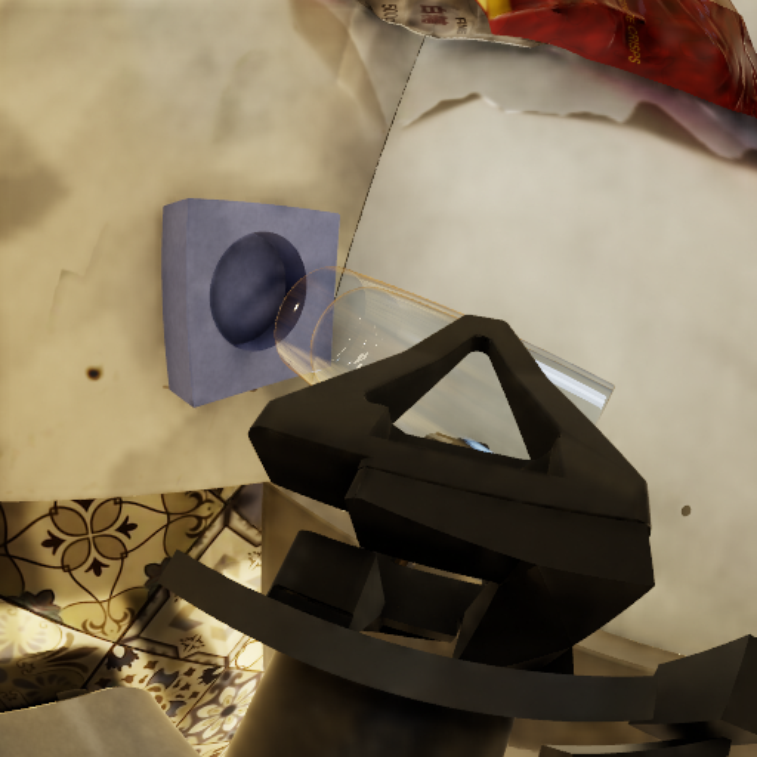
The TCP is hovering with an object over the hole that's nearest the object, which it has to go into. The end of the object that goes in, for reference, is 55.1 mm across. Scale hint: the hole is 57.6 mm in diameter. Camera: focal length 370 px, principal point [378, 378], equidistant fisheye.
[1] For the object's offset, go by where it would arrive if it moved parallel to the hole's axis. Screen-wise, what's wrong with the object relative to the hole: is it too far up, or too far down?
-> It's too far down on the screen.
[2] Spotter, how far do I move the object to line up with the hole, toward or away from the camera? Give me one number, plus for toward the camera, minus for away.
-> +21.8 mm
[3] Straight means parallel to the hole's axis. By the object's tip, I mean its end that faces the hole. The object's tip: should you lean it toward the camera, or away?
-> toward
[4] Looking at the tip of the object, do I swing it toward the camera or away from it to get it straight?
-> Toward
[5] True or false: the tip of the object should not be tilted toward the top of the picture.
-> True
